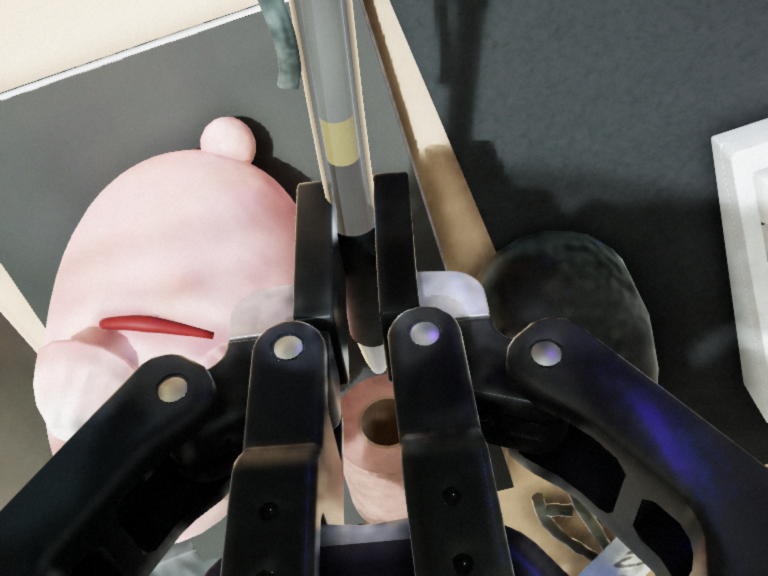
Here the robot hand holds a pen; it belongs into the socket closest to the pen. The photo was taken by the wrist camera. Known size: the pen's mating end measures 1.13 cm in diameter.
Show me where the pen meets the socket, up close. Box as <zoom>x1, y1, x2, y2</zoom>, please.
<zoom>260, 230, 530, 500</zoom>
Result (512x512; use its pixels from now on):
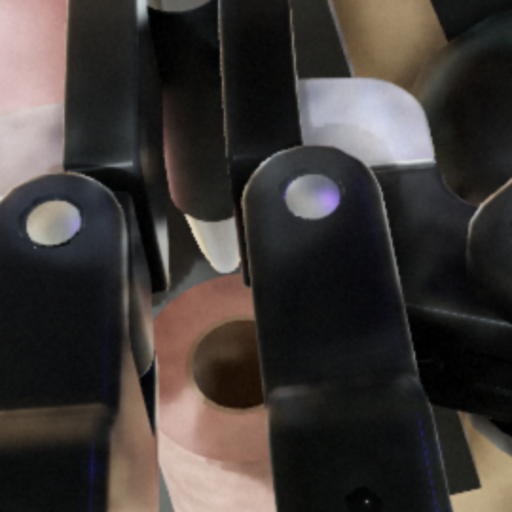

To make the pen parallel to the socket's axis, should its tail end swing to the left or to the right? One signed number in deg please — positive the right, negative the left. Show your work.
Leading end at (225, 261)
30 mm back along its center line: (205, 125)
If it were straight, that would be at (199, 126)
The difference has a component of 5.7 px to the right
At about 8.25 px/mm, that's 5.7 / 8.25 = 0.7 mm
Its tail end leans asin(0.7 / 30) = 1° that way, so its leading end points to the left
Answer: -1

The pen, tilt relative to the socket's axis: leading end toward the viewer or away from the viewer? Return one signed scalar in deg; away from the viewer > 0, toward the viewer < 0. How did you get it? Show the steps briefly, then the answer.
Leading end at (225, 261)
30 mm back along its center line: (205, 125)
If it were straight, that would be at (199, 126)
The difference has a component of 0.1 px toward the viewer
At about 6.41 px/mm, that's 0.1 / 6.41 = 0.0 mm
Its tail end leans asin(0.0 / 30) = 0° that way
Answer: 0

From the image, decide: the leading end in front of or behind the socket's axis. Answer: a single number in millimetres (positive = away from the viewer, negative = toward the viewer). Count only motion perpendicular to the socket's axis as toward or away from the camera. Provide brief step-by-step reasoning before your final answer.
Leading end at (225, 261), socket at (241, 363)
Gap along the axis ≈ 30.8 mm
Pushed straight in, it lands at (246, 371)
Its miss has a component of 9.0 px toward the viewer
Scale that way ≈ 5.74 px/mm
Offset = 9.0 / 5.74 = 1.6 mm
Answer: -1.6

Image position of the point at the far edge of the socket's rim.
(233, 320)
